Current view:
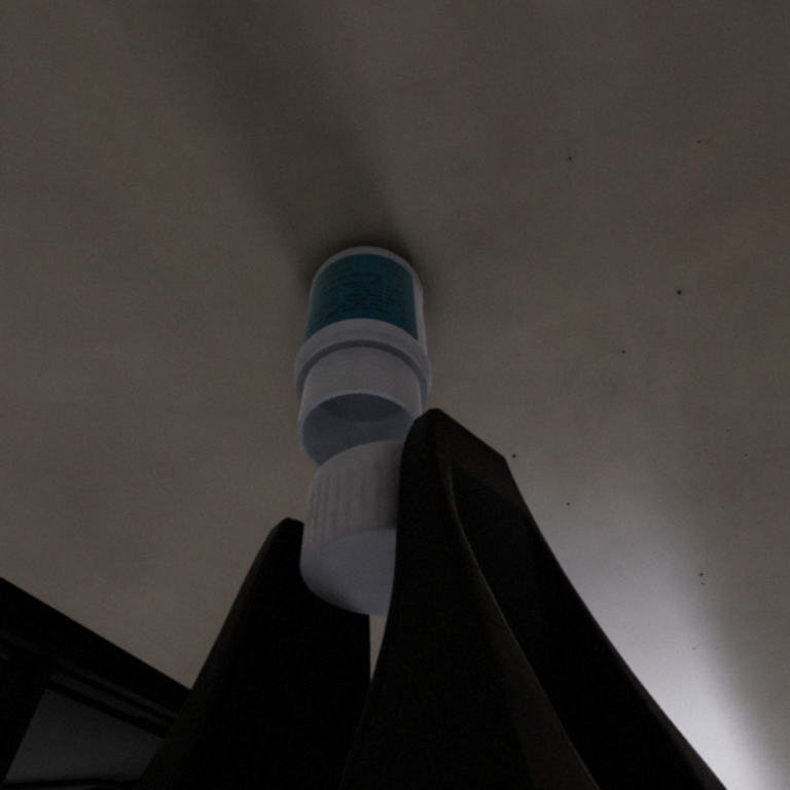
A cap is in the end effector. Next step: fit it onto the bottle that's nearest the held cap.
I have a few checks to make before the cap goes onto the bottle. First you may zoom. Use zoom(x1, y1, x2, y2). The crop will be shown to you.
zoom(240, 300, 550, 610)
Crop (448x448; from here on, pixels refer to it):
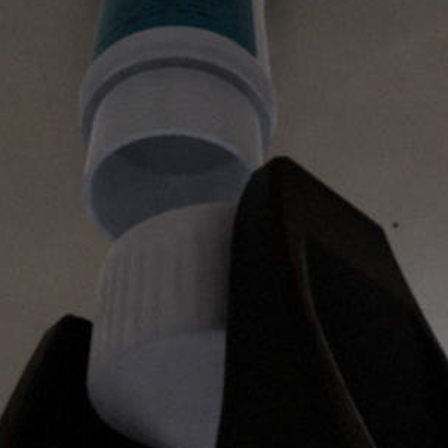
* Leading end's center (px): (224,282)
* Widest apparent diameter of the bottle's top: 183 px
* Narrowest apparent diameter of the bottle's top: 131 px
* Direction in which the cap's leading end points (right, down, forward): [-0.01, -0.70, 0.72]
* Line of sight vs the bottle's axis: 45°

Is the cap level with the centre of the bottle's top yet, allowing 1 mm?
No
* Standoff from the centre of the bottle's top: 21.2 mm
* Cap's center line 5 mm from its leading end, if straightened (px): (225,311)
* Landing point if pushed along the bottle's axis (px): (222,180)

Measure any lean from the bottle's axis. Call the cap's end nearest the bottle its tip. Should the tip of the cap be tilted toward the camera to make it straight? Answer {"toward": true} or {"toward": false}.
{"toward": false}

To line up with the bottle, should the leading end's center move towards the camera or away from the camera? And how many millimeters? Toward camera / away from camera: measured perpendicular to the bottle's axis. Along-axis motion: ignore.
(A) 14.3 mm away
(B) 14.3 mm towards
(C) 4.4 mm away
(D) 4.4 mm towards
C
